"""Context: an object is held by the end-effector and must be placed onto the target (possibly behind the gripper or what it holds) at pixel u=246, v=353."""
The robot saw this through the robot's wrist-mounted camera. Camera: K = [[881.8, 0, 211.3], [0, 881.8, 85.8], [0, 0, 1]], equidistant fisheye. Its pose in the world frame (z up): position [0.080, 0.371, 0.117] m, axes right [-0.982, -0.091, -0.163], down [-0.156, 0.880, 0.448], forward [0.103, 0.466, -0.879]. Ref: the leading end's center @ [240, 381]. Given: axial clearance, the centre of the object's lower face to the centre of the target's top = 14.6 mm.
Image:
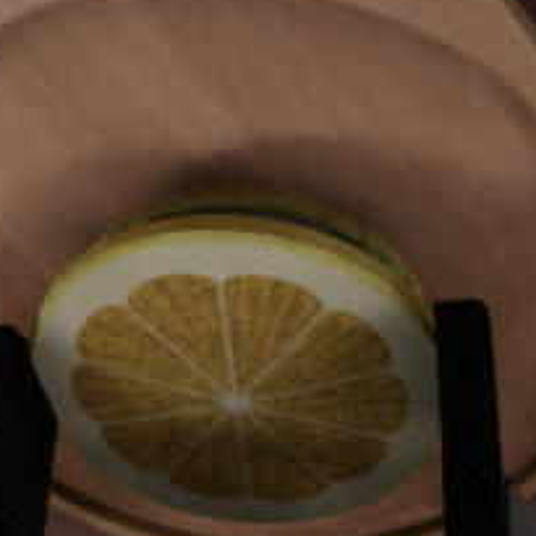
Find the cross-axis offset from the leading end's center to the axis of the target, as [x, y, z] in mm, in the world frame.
[0.1, 8.9, 0.0]
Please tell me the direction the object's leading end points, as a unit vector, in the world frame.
[0.00, -0.01, -1.00]
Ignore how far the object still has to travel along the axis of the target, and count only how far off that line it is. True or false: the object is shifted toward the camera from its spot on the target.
True
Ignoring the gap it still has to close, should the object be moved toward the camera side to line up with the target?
No
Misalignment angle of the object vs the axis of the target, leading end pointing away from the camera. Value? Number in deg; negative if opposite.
0
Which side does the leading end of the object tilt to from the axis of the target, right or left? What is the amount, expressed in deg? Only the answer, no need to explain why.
0 deg
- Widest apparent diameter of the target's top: 366 px
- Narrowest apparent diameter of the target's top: 260 px
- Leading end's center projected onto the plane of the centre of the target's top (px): [253, 313]
